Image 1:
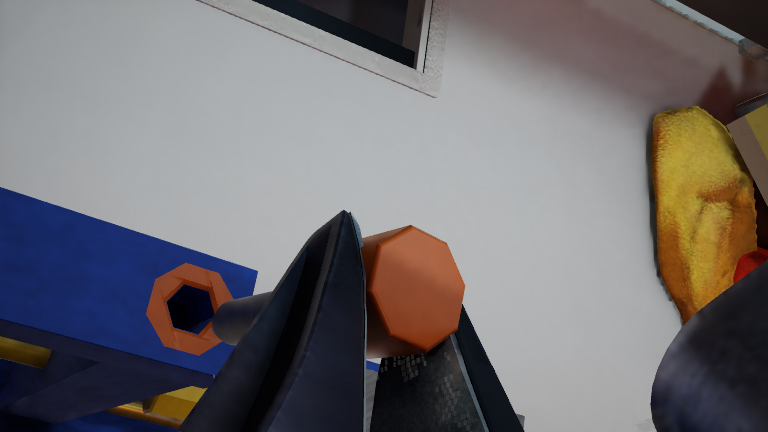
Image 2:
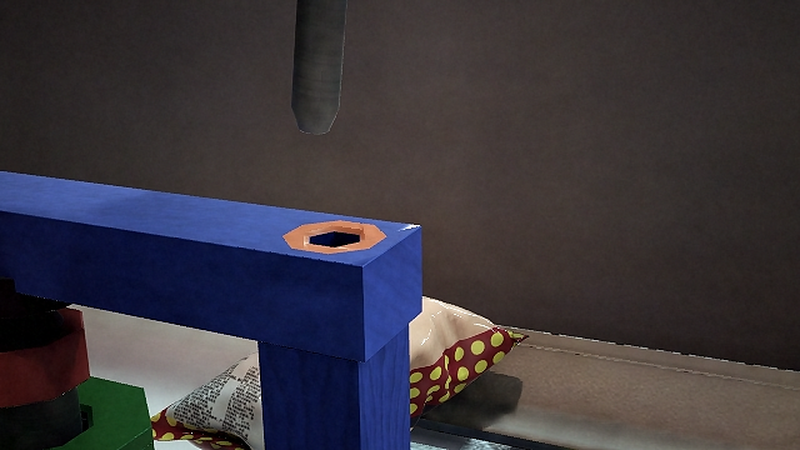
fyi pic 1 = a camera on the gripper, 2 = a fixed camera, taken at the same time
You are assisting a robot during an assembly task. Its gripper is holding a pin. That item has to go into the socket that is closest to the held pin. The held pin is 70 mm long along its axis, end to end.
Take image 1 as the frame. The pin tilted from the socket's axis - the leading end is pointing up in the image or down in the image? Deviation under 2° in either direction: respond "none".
up
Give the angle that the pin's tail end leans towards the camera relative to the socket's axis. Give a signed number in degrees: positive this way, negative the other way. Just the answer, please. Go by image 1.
-5
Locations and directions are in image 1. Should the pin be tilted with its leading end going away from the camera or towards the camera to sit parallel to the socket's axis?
away
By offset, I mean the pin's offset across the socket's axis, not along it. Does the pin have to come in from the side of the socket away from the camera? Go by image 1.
No
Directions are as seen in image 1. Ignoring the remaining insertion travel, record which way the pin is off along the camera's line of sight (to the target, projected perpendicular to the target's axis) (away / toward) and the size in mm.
Toward, 5 mm
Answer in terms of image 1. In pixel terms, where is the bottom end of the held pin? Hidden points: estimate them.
(223, 324)
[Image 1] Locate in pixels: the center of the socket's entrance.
(192, 308)
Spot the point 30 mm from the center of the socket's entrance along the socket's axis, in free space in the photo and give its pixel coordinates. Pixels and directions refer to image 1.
(235, 287)
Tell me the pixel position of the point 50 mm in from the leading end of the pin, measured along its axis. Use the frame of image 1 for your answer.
(352, 300)
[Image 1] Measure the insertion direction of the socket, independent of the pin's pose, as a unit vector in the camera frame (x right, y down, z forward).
[-0.50, 0.25, 0.83]
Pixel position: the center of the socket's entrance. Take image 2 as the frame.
(334, 236)
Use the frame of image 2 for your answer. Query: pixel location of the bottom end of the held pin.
(313, 130)
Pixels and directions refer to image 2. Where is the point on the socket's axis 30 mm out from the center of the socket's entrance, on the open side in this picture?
(329, 104)
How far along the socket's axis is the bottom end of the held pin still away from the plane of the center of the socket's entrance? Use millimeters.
26 mm
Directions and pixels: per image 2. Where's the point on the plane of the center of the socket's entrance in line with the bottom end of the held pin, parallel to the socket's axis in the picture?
(318, 247)
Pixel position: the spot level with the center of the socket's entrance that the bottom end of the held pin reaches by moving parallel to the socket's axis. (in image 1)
(186, 340)
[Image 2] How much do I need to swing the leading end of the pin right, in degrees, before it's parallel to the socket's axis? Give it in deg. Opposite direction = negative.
6
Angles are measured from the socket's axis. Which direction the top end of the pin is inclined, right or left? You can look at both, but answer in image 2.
It is inclined to the right.
